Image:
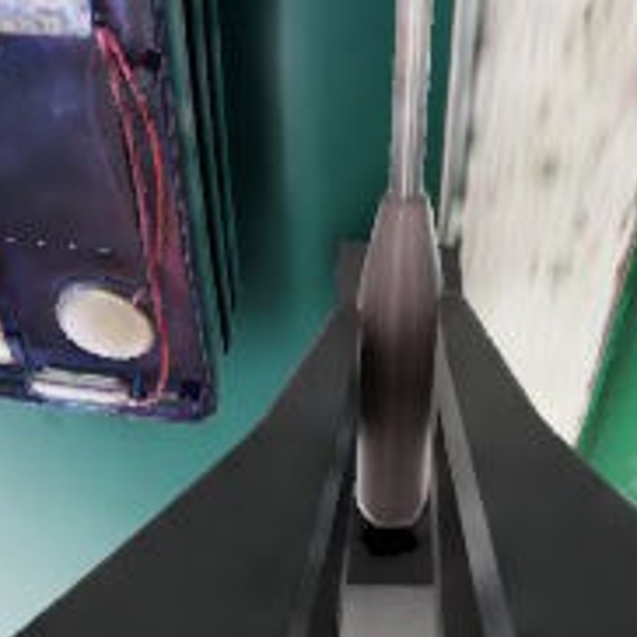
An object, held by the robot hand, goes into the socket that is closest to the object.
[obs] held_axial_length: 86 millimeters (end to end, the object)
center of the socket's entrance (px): [390, 524]
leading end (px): [391, 510]
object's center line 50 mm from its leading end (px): [405, 216]
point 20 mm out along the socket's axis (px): [394, 454]
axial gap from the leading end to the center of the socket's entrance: 3.5 mm
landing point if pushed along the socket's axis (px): [390, 521]

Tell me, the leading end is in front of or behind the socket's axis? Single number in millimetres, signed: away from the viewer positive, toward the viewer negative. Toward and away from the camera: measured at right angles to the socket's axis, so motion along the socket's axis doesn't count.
0.5

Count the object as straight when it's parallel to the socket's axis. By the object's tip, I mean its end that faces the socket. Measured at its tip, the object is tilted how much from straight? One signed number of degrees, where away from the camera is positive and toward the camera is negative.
-13°

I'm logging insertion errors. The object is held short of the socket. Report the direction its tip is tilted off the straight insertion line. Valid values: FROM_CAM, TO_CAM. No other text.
TO_CAM
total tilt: 13 degrees
